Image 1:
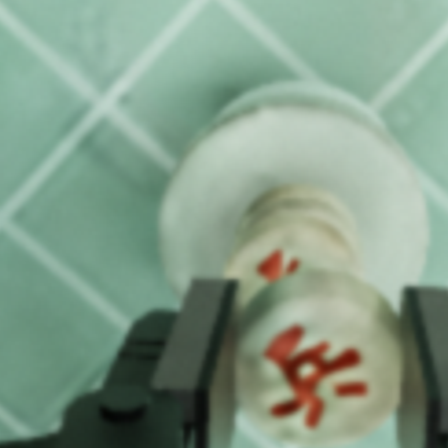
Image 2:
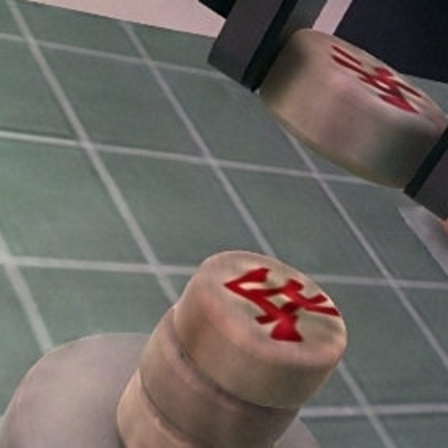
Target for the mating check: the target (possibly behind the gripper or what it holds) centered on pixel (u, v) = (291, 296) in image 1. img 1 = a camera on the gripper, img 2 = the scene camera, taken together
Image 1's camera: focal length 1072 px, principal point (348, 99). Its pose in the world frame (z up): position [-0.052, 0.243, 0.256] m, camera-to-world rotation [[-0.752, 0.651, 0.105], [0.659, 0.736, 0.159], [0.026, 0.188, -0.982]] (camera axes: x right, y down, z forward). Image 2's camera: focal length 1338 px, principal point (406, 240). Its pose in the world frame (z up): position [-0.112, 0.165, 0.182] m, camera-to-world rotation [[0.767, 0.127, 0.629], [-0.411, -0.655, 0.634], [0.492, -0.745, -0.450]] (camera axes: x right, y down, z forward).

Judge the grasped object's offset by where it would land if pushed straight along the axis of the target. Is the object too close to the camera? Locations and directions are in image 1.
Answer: Yes.
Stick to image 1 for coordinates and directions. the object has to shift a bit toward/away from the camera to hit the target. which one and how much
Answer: away, 5.0 mm
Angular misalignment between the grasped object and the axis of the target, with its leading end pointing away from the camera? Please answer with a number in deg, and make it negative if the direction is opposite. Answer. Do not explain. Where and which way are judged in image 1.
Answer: -9
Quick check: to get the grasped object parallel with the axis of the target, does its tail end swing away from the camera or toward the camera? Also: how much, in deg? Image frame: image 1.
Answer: toward, 9 degrees
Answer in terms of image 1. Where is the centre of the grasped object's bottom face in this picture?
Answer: (319, 339)
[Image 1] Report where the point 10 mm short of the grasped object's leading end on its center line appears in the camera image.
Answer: (317, 379)
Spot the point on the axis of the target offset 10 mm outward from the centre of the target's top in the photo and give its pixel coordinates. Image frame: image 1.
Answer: (290, 318)
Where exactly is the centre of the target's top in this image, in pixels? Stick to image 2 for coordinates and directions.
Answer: (276, 303)
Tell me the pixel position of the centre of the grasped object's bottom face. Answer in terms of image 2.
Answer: (335, 138)
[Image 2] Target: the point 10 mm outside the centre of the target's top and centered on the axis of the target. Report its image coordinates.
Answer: (307, 252)
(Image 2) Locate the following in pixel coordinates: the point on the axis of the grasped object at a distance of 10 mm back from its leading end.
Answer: (374, 76)
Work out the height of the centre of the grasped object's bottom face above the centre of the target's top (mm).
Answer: 30.0 mm
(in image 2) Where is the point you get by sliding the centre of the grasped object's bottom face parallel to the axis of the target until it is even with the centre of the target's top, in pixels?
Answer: (238, 300)
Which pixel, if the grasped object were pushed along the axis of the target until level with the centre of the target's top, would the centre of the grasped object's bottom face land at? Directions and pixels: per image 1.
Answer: (319, 269)
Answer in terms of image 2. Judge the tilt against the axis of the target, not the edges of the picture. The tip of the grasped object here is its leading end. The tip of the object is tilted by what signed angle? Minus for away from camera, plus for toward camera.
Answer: +9°
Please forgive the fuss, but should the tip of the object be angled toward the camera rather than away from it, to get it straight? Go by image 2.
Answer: No
